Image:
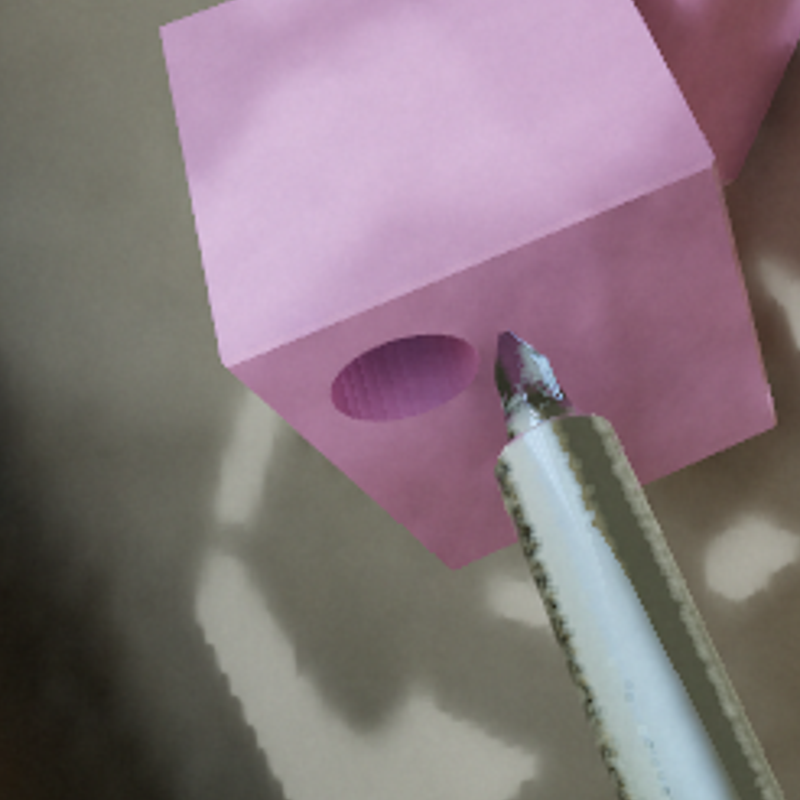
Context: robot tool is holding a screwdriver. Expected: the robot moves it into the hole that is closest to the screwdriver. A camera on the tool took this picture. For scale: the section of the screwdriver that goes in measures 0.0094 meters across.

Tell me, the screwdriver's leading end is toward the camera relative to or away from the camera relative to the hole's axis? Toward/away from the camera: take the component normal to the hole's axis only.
Toward
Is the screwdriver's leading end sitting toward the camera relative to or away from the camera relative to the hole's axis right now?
Toward
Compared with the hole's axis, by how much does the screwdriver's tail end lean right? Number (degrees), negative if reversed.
+3
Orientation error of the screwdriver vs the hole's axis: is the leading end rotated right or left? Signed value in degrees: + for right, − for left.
-3
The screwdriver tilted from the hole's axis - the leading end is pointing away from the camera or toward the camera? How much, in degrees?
1 deg away
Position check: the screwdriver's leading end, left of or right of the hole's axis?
Right
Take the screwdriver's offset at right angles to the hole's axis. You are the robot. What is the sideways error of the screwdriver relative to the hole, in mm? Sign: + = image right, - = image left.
+8.5 mm
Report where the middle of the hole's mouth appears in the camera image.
(406, 379)
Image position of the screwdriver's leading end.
(504, 334)
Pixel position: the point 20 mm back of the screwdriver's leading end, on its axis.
(595, 550)
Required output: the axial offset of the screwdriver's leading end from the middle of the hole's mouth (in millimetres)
3.9
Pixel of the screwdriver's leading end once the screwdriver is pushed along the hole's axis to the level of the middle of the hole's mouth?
(491, 297)
